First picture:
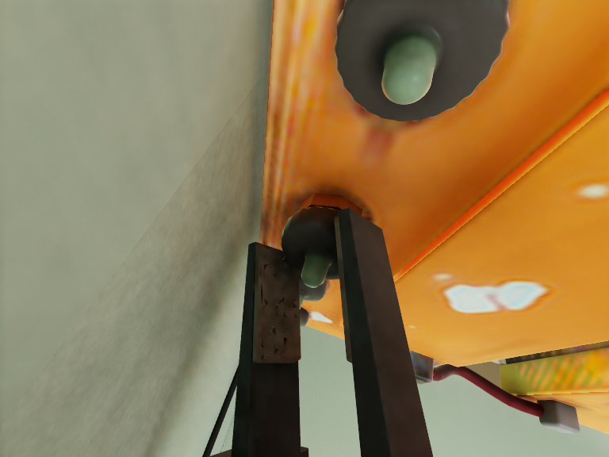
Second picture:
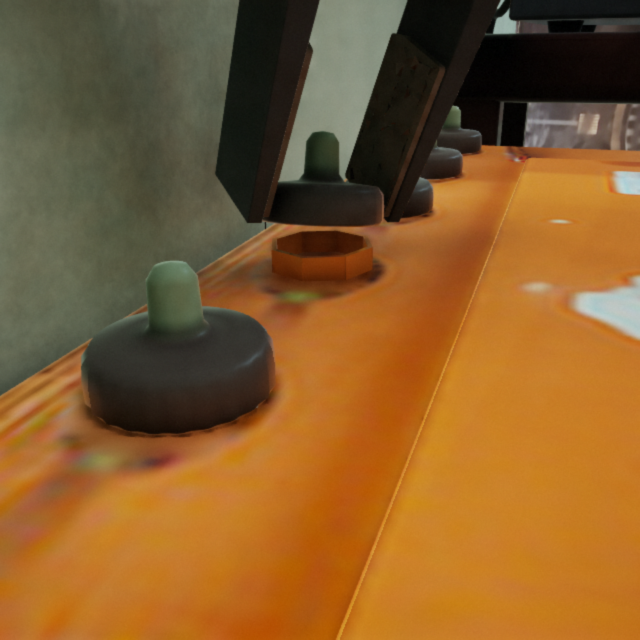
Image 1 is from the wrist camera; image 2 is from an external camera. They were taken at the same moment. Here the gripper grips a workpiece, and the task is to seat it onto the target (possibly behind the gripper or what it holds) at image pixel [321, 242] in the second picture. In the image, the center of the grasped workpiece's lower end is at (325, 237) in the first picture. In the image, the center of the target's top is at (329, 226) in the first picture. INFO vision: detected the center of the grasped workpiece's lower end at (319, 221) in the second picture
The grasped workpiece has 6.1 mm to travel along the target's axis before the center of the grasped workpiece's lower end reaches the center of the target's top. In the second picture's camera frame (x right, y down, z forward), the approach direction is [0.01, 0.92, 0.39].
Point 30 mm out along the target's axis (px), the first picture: (310, 287)
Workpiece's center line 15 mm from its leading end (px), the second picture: (321, 167)
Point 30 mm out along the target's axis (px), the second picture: (319, 135)
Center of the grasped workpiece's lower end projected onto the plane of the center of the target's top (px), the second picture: (320, 242)
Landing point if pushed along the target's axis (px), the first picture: (328, 226)
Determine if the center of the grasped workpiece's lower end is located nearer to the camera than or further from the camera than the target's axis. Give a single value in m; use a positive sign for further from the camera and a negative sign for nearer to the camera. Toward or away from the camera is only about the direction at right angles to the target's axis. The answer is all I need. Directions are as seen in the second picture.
0.0002
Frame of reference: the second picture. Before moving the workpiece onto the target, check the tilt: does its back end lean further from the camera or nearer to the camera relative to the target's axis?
Further
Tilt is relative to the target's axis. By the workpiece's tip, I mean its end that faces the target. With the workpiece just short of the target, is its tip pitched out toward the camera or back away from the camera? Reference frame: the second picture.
Out toward the camera
